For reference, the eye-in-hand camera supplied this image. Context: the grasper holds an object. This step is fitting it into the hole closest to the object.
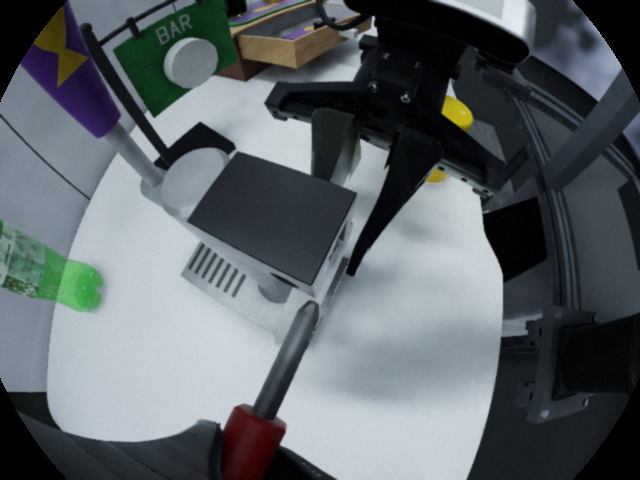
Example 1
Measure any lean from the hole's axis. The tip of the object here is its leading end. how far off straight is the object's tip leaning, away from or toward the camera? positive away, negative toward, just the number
+11.2°

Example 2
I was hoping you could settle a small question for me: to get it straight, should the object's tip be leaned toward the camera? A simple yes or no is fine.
Yes

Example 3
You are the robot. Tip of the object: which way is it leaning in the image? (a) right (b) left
b

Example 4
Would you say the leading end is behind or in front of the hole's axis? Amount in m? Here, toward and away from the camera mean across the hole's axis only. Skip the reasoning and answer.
Behind, 0.0029 m

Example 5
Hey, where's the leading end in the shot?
(314, 302)

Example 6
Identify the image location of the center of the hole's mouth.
(285, 279)

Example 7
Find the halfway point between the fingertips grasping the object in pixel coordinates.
(233, 456)

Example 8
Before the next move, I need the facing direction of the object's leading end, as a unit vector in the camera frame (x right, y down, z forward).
[0.37, -0.78, 0.50]

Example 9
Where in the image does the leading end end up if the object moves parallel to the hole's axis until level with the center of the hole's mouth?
(316, 296)

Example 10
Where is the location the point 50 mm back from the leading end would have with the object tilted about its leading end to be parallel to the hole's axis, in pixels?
(239, 444)
